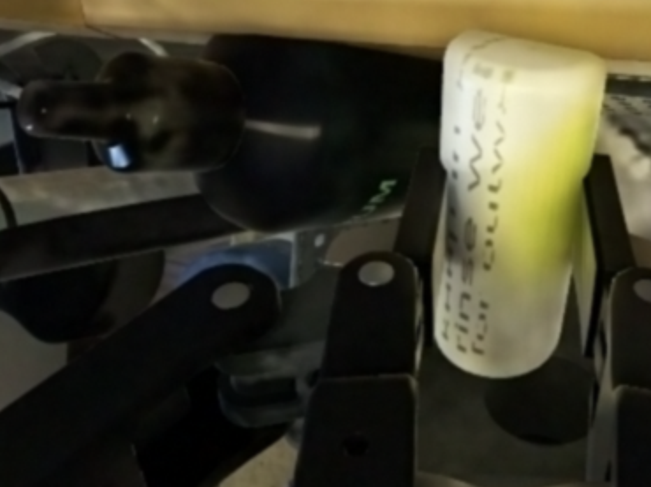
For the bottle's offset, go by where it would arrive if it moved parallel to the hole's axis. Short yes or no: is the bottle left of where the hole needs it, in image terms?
Yes
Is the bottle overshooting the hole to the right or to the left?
left
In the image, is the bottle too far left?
Yes
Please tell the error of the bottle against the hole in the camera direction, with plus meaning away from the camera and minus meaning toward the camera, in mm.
-3.5 mm
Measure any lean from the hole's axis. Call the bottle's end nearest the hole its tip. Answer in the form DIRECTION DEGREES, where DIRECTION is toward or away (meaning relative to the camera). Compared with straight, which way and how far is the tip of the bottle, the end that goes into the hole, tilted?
away 6
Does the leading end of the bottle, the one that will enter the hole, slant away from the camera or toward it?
away
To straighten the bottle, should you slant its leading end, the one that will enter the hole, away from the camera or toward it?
toward
